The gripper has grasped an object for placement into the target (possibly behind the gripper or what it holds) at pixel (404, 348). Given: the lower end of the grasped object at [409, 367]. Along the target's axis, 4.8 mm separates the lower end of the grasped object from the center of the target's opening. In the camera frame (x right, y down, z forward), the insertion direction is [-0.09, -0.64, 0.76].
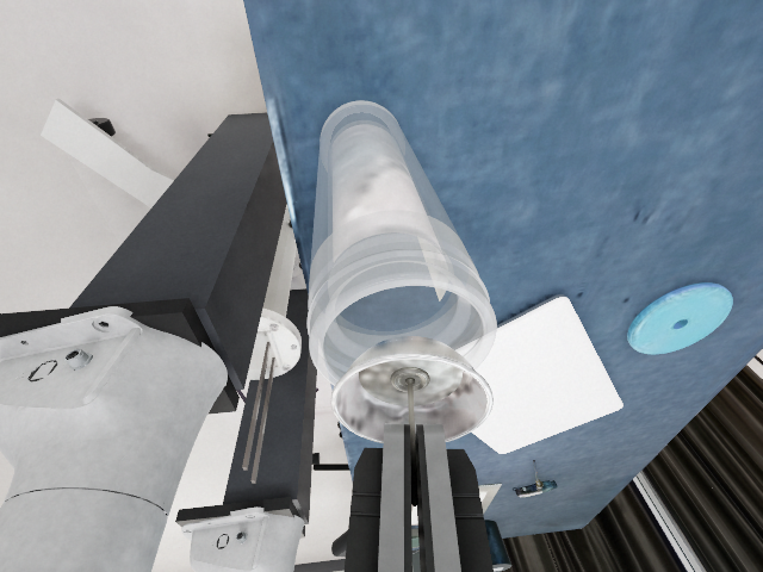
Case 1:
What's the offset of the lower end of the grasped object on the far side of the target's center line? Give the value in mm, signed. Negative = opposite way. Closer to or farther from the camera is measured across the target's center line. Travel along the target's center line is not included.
4
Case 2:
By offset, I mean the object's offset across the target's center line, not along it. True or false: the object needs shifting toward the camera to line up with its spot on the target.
True
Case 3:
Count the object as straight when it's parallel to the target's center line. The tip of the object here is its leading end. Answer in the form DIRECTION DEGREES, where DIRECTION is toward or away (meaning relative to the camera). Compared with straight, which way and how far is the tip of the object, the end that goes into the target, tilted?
away 2
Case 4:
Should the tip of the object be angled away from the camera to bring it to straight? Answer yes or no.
no
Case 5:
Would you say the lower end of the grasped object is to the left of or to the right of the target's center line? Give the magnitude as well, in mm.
right, 1 mm
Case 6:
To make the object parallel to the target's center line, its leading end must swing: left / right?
left
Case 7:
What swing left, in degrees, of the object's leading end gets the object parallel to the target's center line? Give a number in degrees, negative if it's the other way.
7
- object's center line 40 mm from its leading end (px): [414, 501]
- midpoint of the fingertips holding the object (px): [413, 465]
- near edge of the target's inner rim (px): [393, 288]
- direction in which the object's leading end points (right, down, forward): [0.03, -0.64, 0.77]
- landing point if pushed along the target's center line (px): [407, 355]
